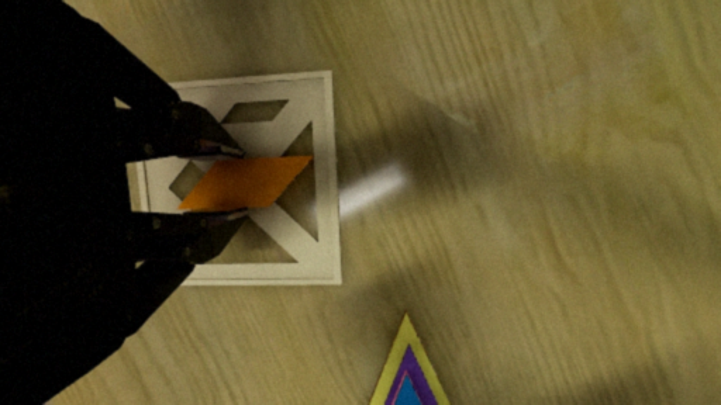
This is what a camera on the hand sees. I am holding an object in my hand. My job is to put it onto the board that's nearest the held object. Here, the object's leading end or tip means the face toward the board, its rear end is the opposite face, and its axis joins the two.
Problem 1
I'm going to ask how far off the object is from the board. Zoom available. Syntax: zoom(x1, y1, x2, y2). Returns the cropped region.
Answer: zoom(60, 0, 460, 400)
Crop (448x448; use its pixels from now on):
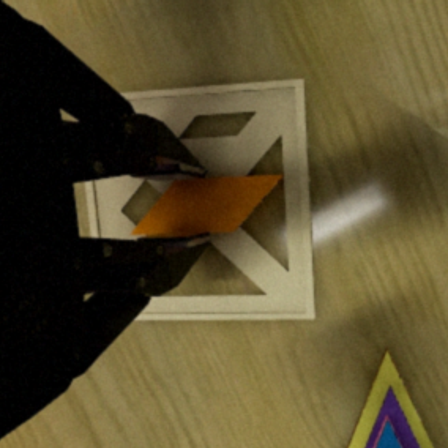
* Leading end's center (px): (206, 205)
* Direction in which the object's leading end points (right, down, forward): [0.08, -0.10, 0.99]
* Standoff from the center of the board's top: 3.0 mm
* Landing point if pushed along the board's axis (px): (209, 205)
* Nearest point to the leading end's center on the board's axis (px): (193, 207)

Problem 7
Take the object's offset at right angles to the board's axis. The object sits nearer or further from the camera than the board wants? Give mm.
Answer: Nearer, 7.6 mm.

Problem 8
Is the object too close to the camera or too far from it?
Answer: Too close

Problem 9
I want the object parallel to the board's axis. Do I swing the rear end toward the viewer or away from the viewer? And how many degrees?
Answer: Away, 0.4°
